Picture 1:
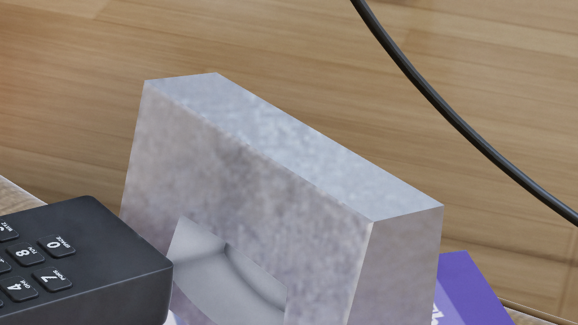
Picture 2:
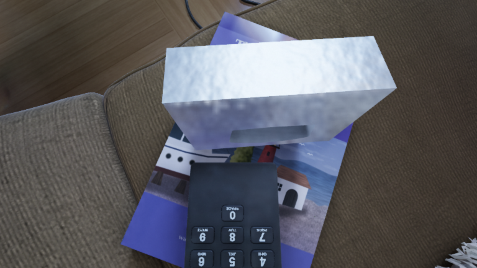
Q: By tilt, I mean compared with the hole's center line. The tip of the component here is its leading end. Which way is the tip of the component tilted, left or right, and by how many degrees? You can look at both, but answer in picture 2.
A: Right, 5 degrees
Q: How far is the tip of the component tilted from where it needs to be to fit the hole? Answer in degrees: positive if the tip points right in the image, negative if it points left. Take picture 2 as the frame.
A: +5°
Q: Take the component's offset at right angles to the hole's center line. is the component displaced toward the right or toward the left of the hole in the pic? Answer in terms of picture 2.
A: toward the left
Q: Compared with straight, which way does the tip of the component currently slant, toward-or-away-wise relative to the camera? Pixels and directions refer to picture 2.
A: Toward the camera
